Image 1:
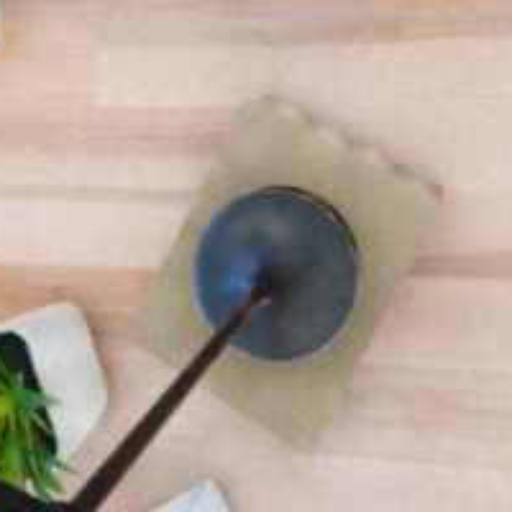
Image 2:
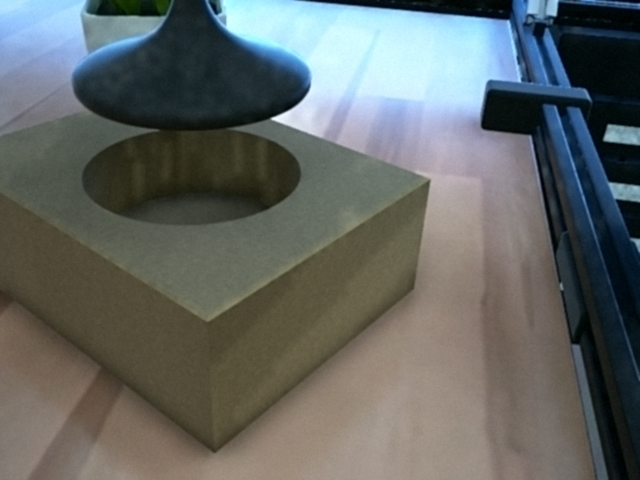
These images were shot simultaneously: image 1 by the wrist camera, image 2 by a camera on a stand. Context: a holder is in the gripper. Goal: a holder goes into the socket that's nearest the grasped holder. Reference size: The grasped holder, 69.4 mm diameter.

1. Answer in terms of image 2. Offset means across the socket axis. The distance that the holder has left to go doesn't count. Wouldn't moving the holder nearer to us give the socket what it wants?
No
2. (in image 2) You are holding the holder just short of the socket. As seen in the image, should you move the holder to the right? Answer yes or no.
No
